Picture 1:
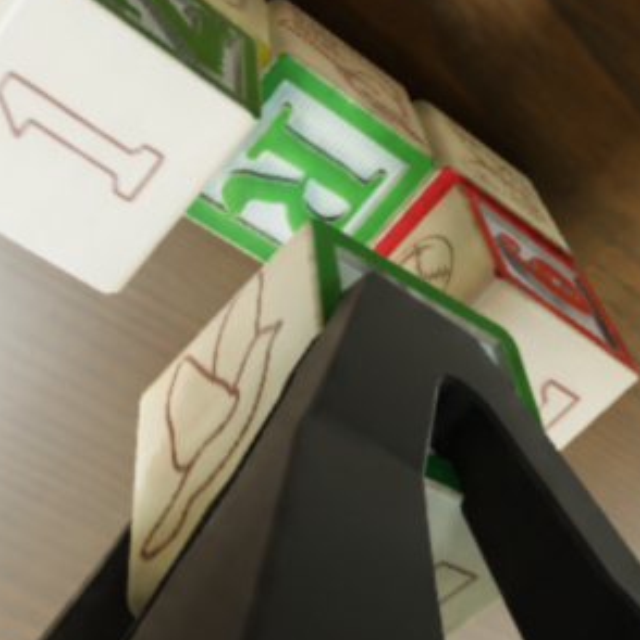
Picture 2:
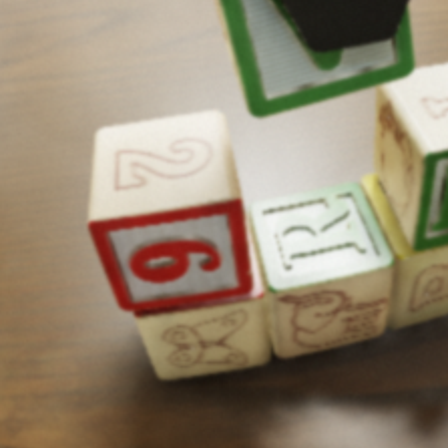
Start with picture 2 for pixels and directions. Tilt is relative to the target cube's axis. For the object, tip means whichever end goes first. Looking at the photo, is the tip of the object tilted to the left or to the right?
To the right.
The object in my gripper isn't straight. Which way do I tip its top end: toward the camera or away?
Toward the camera.
